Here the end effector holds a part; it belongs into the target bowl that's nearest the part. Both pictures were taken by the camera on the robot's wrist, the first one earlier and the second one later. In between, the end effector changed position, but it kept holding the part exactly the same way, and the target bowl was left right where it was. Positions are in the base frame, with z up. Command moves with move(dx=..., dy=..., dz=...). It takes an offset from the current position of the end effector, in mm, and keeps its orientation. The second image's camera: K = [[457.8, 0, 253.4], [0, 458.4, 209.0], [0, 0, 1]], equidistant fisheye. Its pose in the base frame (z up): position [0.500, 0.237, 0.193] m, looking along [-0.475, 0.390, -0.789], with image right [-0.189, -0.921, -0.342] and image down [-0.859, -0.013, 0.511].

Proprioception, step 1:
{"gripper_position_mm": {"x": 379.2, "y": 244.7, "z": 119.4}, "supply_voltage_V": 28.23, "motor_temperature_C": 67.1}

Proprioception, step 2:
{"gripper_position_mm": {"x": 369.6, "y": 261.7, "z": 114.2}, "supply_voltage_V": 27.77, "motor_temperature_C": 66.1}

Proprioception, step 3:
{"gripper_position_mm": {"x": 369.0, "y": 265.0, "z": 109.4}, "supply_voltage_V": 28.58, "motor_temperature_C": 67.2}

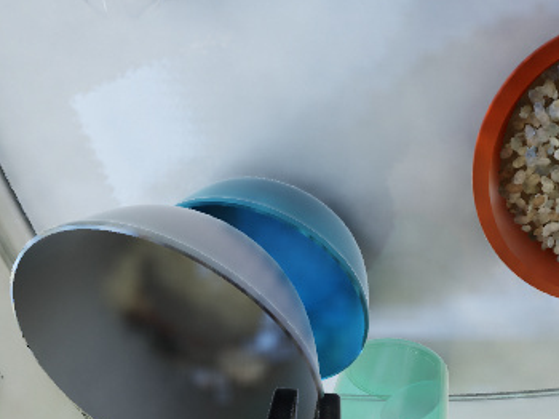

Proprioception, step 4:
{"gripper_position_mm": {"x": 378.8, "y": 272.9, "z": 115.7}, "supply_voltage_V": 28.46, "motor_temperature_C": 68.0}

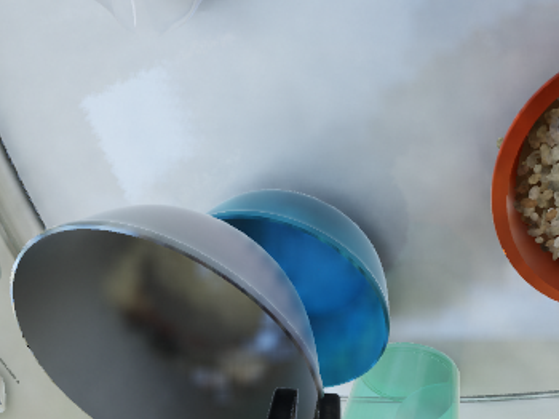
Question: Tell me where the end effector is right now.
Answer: {"x": 378.8, "y": 272.9, "z": 115.7}
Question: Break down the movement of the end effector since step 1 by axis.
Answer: {"x": -0.4, "y": 28.2, "z": -3.7}
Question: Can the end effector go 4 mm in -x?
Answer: move(dx=-4.0, dy=0.0, dz=0.0)
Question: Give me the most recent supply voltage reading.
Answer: 28.46 V
